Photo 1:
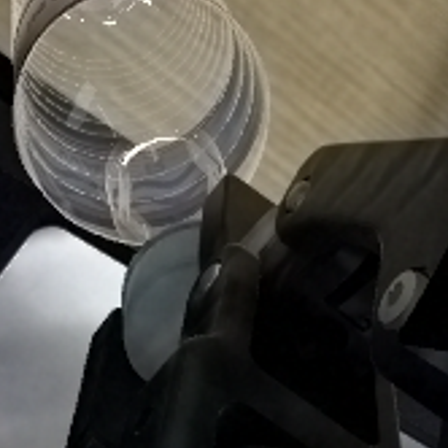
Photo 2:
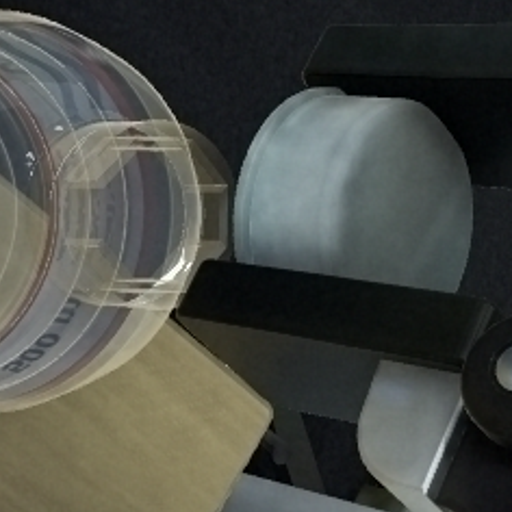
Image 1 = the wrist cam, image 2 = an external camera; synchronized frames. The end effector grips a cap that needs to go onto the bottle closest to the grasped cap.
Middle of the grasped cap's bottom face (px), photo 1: (205, 296)
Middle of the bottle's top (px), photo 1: (173, 203)
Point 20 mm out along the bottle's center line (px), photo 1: (189, 255)
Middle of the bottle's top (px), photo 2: (164, 215)
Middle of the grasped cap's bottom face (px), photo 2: (319, 216)
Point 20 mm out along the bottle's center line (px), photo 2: (254, 217)
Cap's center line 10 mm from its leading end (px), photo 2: (390, 222)
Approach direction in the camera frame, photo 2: [-0.58, -0.01, 0.81]
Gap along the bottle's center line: 33.2 mm
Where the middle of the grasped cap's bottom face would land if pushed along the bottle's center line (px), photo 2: (160, 212)
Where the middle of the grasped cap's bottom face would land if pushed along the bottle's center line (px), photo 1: (175, 204)

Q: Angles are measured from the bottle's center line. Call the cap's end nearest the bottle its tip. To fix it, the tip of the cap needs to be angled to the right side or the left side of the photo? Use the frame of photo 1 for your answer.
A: It needs to be angled to the left side.

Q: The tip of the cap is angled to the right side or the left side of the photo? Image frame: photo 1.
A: It is angled to the right side.

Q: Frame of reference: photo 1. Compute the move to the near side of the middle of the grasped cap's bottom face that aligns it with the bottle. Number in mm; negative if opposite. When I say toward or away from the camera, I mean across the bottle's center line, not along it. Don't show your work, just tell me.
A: +0.4

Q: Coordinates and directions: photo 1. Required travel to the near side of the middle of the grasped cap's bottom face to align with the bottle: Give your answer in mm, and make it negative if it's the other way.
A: +0.4

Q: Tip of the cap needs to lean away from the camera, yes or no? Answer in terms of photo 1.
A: No
